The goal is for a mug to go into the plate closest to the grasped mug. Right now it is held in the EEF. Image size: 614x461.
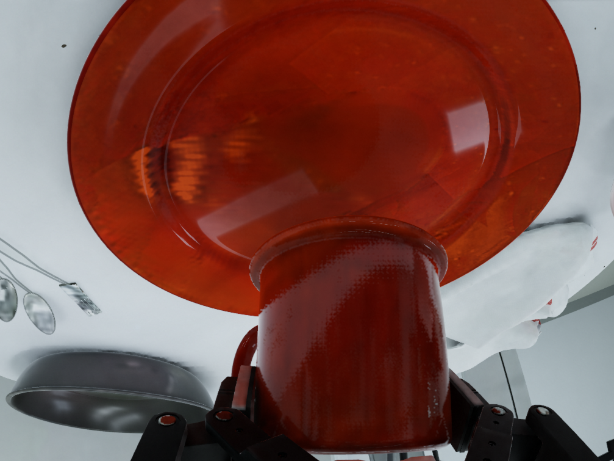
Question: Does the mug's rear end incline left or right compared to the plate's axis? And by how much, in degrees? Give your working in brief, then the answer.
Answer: Leading end at (348, 272)
50 mm back along its center line: (352, 379)
If it were straight, that would be at (370, 376)
The difference has a component of 18.7 px left
At about 2.41 px/mm, that's 18.7 / 2.41 = 7.8 mm
Its rear end leans asin(7.8 / 50) = 9° that way, so its leading end points right
Answer: 9° left

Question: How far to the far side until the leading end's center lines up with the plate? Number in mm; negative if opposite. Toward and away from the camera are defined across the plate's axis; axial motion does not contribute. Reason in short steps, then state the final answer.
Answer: Leading end at (348, 272), plate at (330, 193)
Gap along the axis ≈ 34.9 mm
Pushed straight in, it lands at (335, 215)
Its miss has a component of 22.8 px to the far side
Scale that way ≈ 1.31 px/mm
Offset = 22.8 / 1.31 = 17.4 mm
Answer: -17.4

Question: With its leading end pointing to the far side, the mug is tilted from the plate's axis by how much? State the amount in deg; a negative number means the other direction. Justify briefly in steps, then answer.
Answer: If it were straight, the mug would be seen about 60° from end-on
It's seen about 62° from end-on
Its rear end leans 62 - 60 = 2° to the far side, so its leading end points to the near side
Answer: -2

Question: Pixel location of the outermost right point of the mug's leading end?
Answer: (446, 264)

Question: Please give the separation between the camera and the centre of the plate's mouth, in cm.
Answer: 17.9 cm

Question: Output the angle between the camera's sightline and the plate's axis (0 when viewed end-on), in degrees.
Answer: 47

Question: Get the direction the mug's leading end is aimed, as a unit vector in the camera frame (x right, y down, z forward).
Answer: [0.04, -0.91, 0.41]

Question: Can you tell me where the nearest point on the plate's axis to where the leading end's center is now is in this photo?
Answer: (345, 252)
